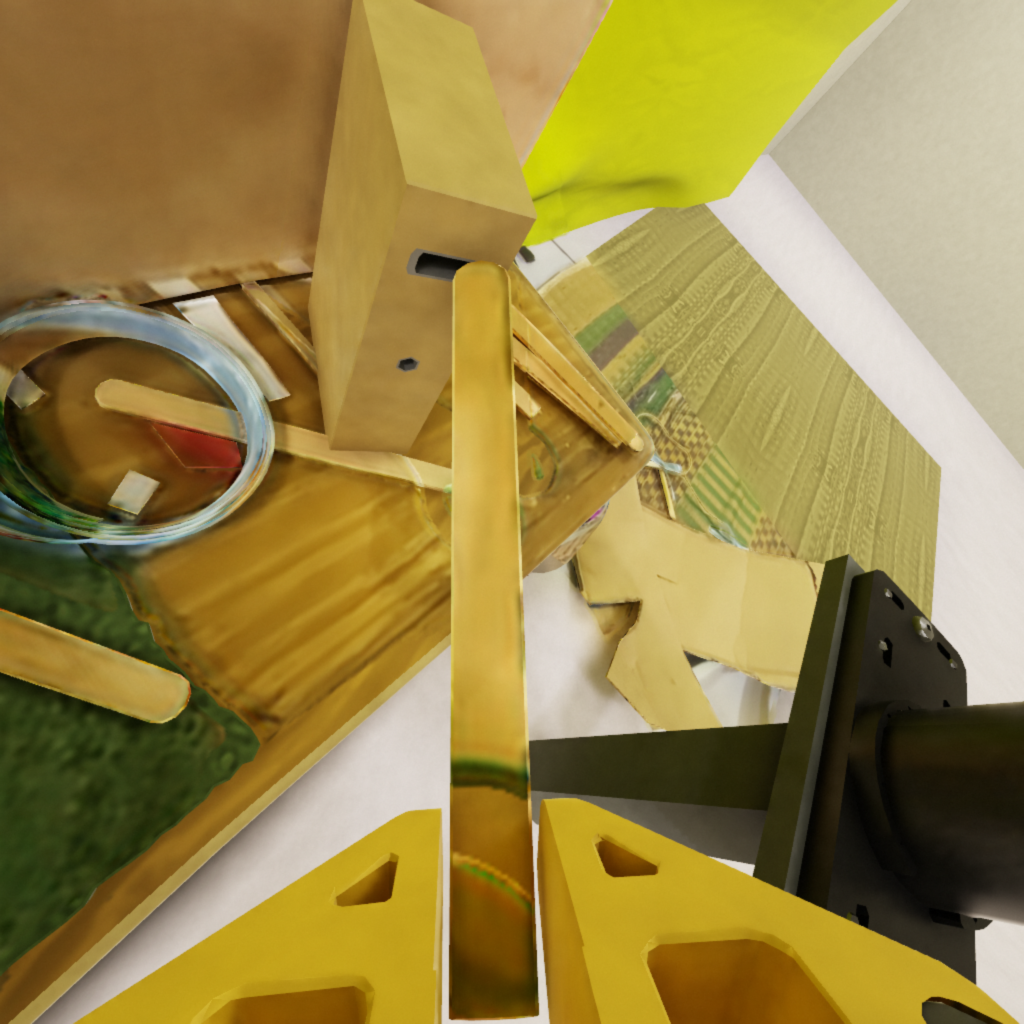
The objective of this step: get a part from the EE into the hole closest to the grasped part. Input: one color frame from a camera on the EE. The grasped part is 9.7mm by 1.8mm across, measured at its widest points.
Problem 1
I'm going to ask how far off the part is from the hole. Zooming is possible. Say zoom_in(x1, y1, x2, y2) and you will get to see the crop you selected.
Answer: zoom_in(220, 80, 630, 490)
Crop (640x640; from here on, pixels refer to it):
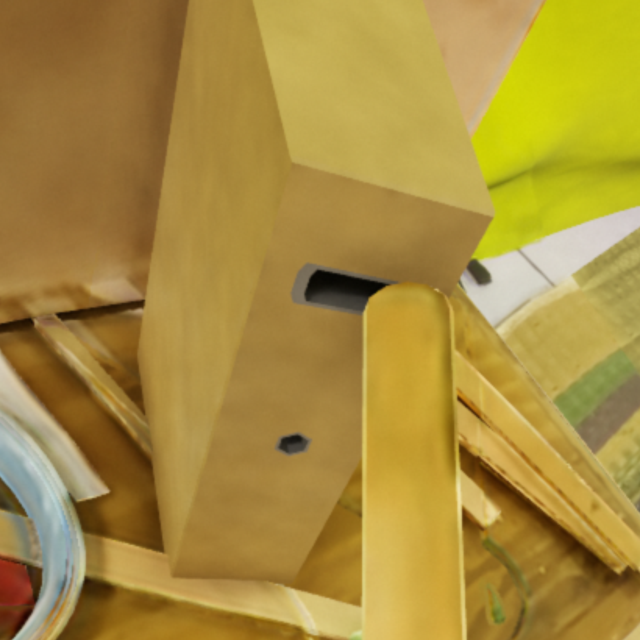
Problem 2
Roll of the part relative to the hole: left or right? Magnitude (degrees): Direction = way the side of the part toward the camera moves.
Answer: left, 26°
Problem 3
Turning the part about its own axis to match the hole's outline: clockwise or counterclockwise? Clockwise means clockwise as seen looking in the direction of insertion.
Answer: clockwise
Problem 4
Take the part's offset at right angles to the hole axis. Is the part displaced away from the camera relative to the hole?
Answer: No
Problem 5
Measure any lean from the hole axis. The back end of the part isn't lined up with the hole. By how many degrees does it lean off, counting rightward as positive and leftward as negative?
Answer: -12°
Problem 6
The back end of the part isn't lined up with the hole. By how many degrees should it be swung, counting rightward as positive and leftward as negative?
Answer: +12°
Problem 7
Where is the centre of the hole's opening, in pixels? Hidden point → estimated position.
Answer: (357, 294)
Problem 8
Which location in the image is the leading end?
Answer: (408, 285)
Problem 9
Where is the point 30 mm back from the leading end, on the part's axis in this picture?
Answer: (412, 529)
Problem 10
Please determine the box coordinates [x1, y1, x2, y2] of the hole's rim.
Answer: [301, 268, 410, 317]
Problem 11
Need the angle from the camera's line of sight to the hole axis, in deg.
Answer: 45°
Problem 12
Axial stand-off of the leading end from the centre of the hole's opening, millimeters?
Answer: 8 mm
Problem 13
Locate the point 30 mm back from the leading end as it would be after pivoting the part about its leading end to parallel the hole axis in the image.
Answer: (475, 520)
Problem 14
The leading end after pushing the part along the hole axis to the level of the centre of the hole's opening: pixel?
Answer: (392, 228)
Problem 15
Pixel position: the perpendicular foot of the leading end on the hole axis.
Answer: (370, 348)
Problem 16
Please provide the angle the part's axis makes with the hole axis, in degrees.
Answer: 12°
